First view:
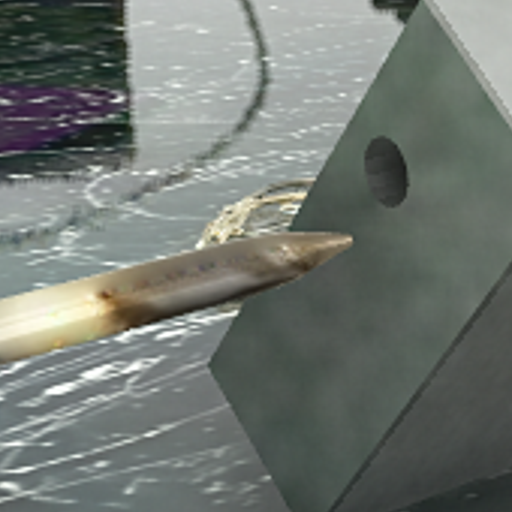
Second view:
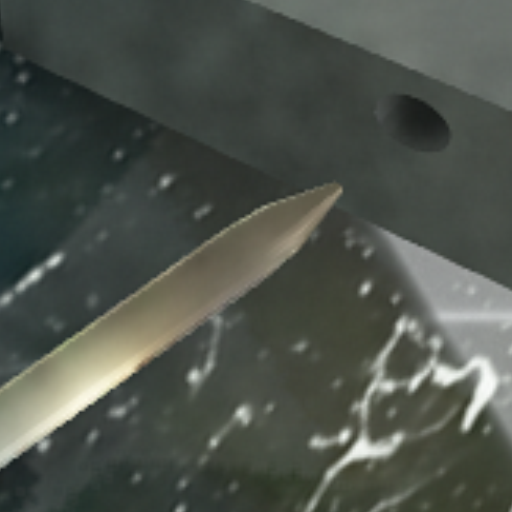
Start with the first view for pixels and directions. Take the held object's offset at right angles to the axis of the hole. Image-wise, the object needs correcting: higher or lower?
Higher
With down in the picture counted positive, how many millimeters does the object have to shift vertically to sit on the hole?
-5.0 mm
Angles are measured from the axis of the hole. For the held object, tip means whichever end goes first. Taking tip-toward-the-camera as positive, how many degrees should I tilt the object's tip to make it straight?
-12 degrees
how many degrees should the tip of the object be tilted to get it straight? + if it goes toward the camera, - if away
-12°
